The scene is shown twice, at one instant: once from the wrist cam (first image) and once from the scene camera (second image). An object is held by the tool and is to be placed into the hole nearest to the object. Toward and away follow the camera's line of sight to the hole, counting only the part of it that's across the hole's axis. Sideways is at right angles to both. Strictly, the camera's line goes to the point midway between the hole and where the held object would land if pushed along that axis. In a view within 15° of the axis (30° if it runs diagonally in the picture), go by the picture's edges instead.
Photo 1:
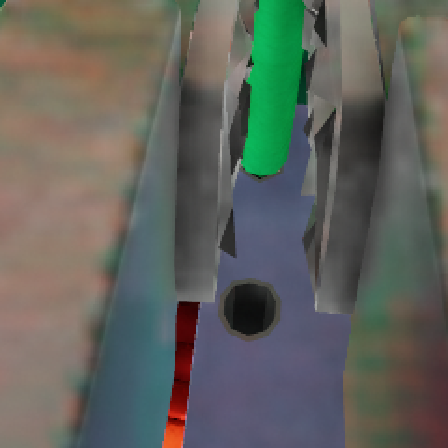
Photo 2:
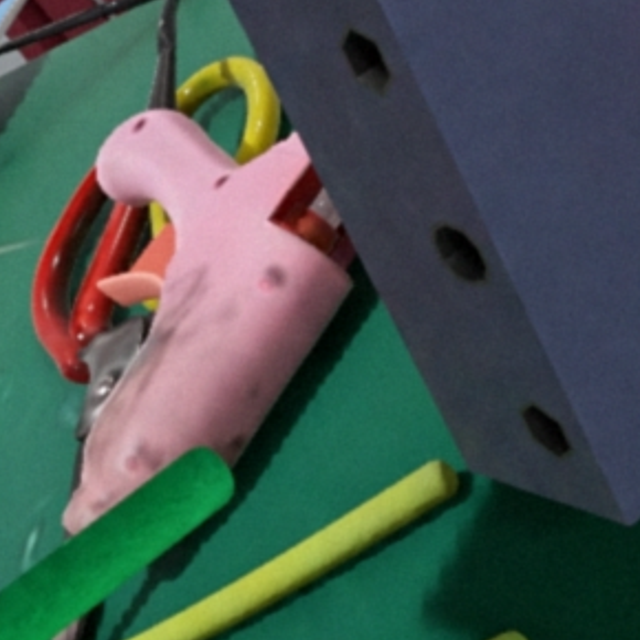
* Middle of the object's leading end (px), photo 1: (262, 157)
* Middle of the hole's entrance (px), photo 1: (249, 307)
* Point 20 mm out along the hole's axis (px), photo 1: (256, 236)
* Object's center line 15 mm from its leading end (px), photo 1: (267, 80)
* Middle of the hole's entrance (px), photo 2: (460, 254)
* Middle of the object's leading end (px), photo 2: (221, 464)
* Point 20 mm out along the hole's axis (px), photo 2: (321, 361)
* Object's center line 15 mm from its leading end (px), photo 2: (97, 562)
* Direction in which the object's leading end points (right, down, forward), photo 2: [0.75, -0.53, 0.41]
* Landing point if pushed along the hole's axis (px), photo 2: (469, 271)
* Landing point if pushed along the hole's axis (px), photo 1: (249, 292)
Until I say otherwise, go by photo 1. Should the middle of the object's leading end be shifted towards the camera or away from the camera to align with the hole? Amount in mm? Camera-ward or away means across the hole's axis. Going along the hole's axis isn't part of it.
2.2 mm towards
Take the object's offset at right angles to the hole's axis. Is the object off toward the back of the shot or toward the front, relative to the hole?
Toward the back
